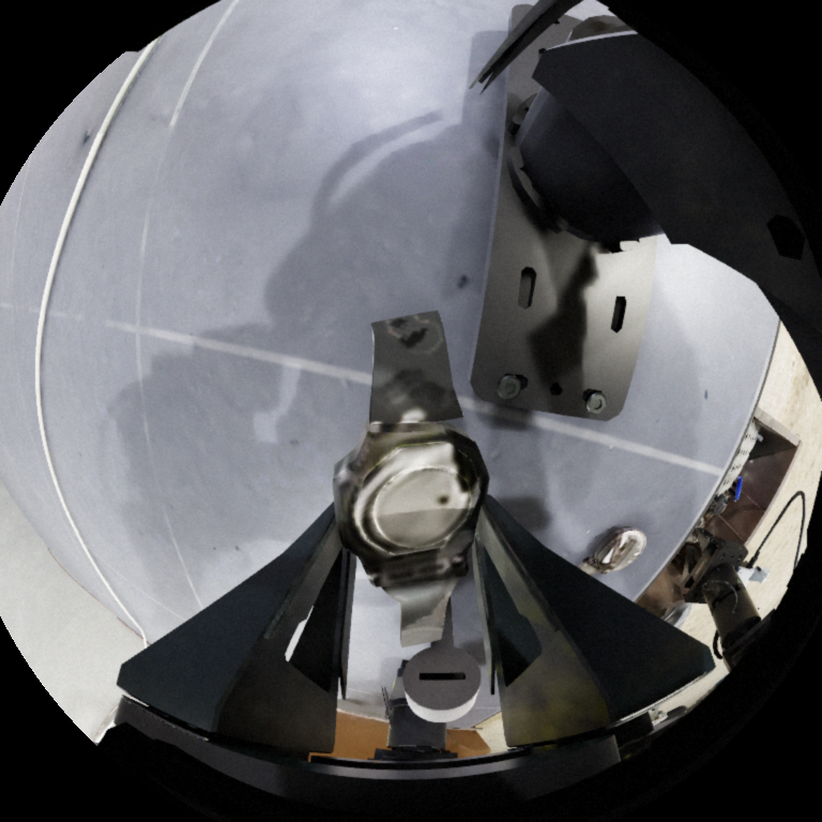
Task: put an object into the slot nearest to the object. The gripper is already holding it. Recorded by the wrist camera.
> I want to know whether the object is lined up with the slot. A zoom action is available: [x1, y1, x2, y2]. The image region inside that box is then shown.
[320, 510, 510, 700]
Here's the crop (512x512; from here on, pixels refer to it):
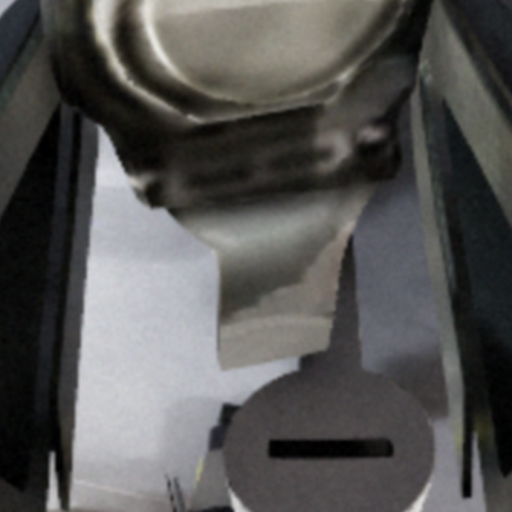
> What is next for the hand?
Roll the object 17.2° clockwise, as seen from its tail end. Shift the object 9.5 mm right and 17.3 mm closer to the camera. Then guide it straight in.
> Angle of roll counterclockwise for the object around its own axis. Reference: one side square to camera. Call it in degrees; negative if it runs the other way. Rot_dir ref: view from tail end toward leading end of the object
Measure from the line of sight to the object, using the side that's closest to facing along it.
11.2
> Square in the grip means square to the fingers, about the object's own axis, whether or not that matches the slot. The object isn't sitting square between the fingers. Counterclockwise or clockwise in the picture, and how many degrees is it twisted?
Counterclockwise, 12.4°
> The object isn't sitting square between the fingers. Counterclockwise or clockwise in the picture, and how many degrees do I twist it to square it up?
Clockwise, 12.4°
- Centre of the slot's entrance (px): [329, 449]
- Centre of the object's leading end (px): [274, 358]
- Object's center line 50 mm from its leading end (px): [263, 207]
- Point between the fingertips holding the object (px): [243, 14]
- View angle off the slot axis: 21.4°
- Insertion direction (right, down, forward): [0.06, 0.94, 0.35]
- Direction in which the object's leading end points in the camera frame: [0.05, 0.93, 0.35]
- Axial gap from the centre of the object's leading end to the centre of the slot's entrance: 7.3 mm
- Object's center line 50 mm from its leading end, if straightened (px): [261, 205]
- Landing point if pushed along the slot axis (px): [275, 374]
